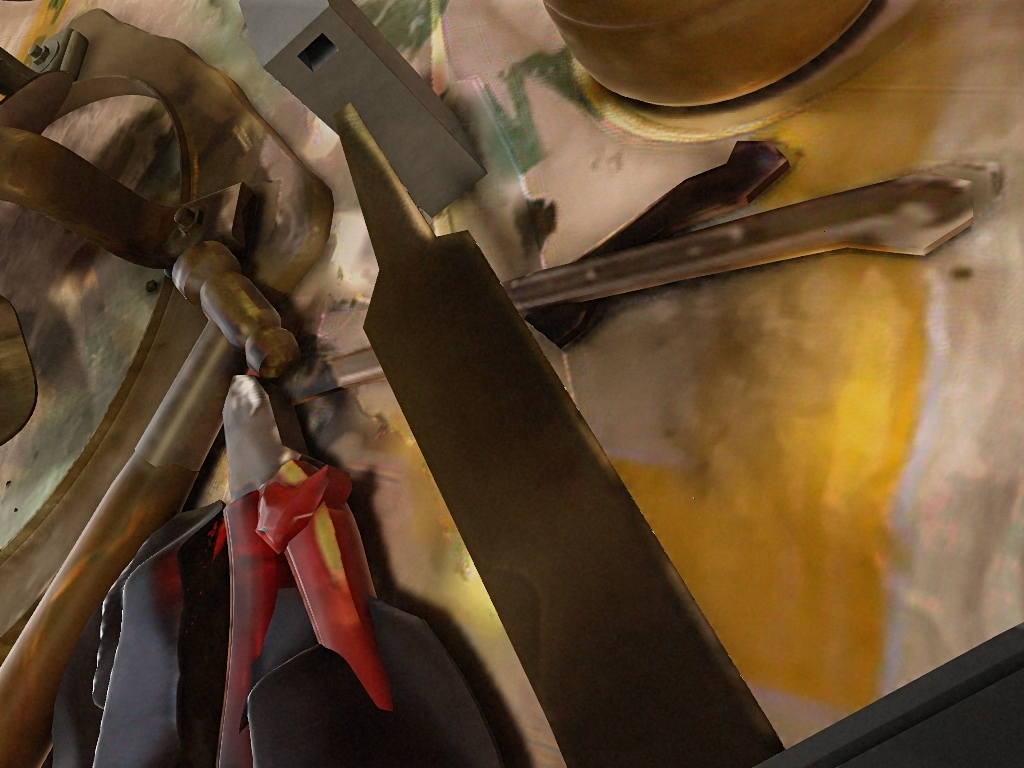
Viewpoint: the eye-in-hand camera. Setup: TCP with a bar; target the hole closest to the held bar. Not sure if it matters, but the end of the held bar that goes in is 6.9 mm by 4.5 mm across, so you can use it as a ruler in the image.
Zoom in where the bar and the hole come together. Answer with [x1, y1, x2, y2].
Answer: [200, 0, 470, 270]
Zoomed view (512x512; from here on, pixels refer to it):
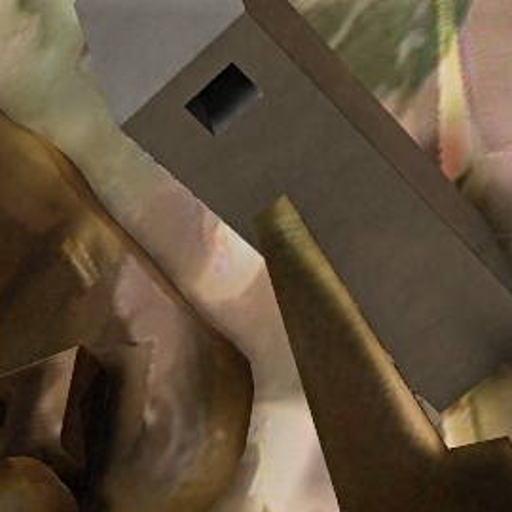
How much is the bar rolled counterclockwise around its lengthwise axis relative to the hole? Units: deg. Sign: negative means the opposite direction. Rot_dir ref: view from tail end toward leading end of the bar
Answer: -10
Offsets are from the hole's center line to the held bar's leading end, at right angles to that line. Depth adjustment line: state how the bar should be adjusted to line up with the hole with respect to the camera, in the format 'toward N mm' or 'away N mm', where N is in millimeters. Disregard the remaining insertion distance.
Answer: toward 4.7 mm
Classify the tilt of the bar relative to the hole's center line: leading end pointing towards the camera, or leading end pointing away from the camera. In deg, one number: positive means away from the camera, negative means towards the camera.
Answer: 1
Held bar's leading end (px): x=278, y=218
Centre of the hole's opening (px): x=224, y=100
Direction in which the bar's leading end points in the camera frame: [-0.37, -0.73, 0.57]
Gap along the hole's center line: 18.9 mm
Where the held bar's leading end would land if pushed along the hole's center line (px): x=240, y=133
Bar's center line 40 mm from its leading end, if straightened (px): x=373, y=439
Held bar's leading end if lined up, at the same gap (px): x=261, y=186
